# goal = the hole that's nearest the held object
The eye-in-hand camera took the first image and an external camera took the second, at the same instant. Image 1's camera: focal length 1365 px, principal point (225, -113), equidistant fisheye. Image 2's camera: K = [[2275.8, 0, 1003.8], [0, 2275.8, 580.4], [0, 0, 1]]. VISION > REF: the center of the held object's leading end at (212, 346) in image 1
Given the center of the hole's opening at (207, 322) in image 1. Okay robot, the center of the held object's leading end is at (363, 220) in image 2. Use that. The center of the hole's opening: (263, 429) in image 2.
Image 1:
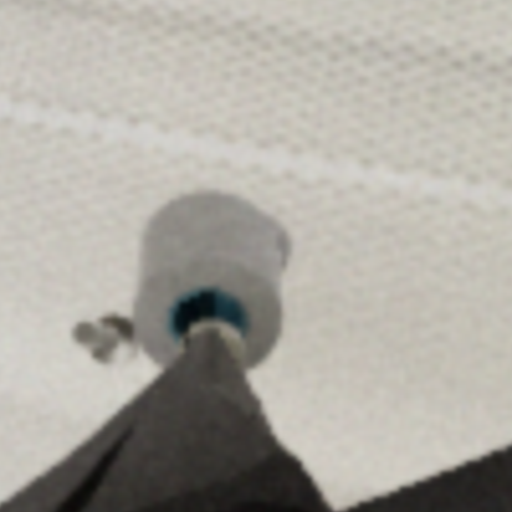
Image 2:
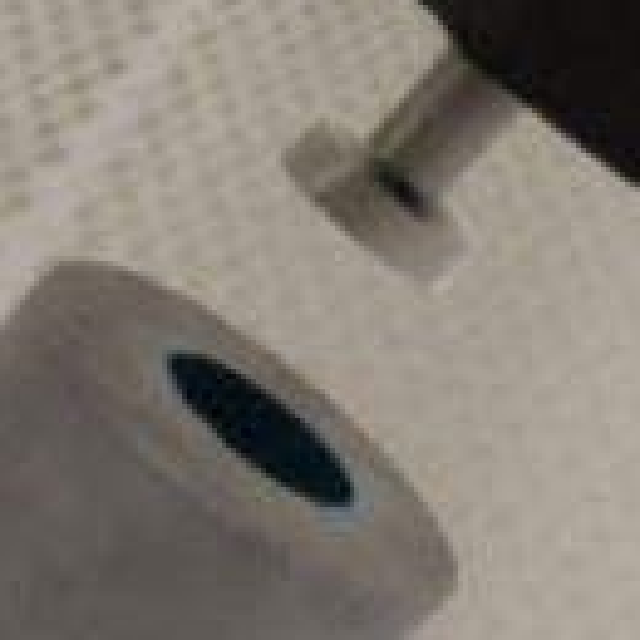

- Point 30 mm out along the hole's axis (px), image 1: (205, 445)
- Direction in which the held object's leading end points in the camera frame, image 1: [0.00, -0.25, 0.97]
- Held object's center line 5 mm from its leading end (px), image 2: (435, 136)
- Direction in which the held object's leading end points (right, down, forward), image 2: [-0.68, 0.72, 0.14]
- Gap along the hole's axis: 10.4 mm
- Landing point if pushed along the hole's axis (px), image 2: (215, 387)
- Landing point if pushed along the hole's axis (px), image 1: (212, 307)
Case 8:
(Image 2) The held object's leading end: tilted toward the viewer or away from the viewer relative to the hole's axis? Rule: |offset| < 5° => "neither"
neither
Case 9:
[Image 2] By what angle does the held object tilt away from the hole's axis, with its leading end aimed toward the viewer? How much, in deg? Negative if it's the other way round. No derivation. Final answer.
0
